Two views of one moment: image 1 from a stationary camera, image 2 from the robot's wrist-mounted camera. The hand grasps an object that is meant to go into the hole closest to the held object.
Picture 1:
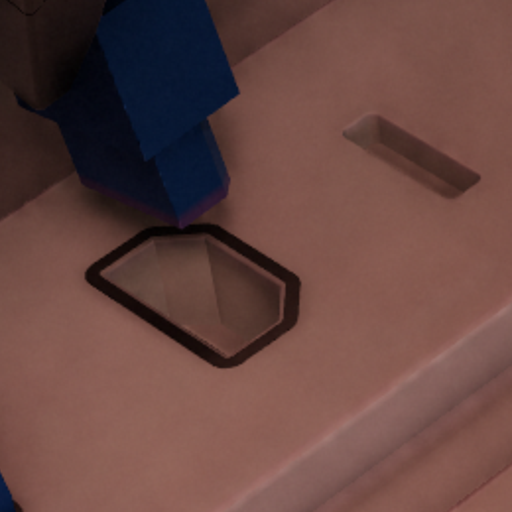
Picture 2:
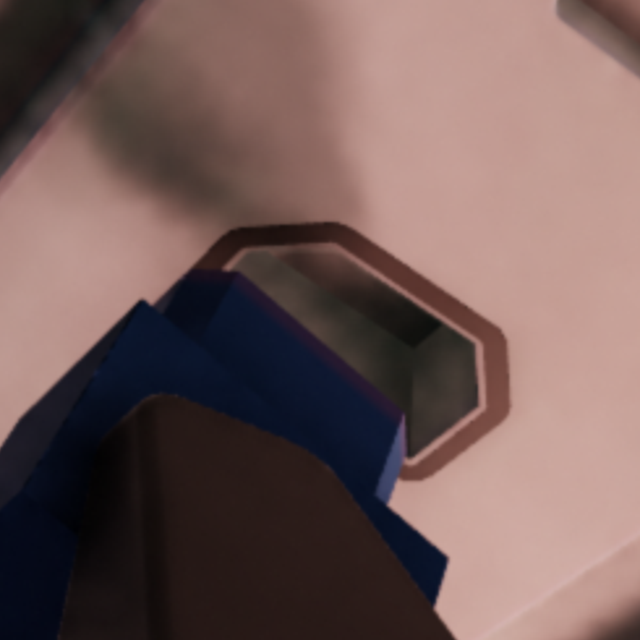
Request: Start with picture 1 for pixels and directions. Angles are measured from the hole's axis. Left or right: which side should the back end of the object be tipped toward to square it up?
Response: Right
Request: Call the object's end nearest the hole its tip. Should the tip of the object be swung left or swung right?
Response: It should be swung left.
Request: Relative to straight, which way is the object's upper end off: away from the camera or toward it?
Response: Its upper end is off away from the camera.
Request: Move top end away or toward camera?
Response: toward
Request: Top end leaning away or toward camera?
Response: away
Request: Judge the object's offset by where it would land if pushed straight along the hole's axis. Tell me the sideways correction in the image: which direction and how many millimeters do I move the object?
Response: Right, 2.2 mm
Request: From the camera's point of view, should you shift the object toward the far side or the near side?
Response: The near side
